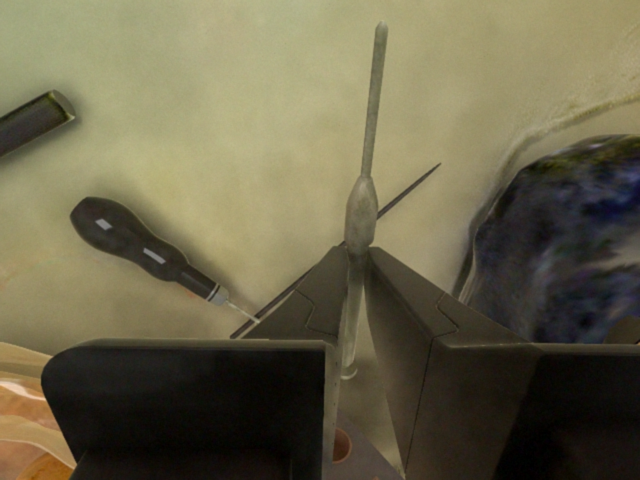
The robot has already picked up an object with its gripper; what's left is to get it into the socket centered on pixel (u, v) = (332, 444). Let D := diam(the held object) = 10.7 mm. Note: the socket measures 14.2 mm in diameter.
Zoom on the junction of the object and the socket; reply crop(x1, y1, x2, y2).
crop(190, 230, 440, 480)
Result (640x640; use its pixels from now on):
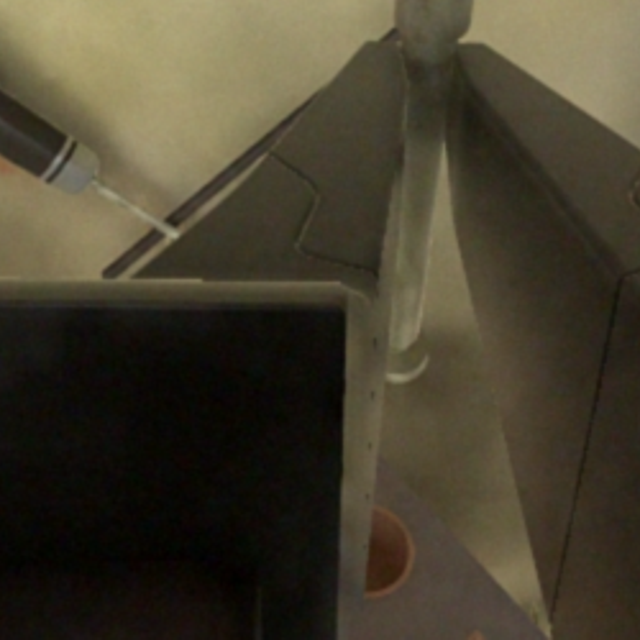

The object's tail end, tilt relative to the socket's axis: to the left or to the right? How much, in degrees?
0°

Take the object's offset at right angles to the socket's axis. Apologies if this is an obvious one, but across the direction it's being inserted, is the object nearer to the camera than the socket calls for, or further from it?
further

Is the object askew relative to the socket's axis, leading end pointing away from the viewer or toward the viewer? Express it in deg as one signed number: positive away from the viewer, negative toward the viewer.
16

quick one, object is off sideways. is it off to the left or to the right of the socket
to the right

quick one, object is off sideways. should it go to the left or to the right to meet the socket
to the left

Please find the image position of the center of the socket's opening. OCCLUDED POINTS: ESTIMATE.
(364, 548)

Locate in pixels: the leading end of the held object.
(393, 356)

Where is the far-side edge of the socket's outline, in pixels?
(368, 508)

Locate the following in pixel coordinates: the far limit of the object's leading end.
(396, 328)

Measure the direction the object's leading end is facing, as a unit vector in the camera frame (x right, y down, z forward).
[-0.01, 0.76, 0.65]

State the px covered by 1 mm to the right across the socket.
6.3

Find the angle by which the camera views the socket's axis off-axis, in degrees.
35

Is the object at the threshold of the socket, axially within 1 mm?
No

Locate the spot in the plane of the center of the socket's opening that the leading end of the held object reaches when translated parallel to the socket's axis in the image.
(380, 480)

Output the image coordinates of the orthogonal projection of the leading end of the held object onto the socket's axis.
(377, 420)
